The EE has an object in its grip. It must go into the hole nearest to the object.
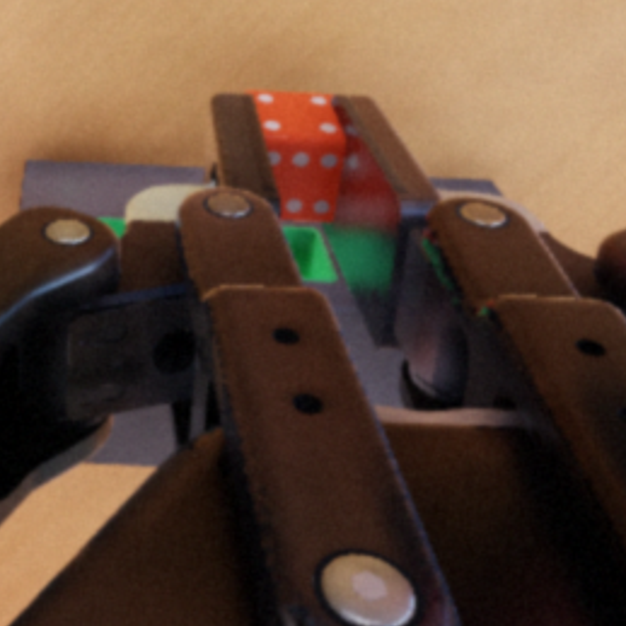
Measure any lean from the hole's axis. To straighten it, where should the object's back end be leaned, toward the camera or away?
It should be leaned away from the camera.

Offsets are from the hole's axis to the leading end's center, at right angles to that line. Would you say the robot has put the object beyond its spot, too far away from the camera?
No

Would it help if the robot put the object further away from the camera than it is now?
Yes

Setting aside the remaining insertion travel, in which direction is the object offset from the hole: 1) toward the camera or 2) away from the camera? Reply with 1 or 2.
1
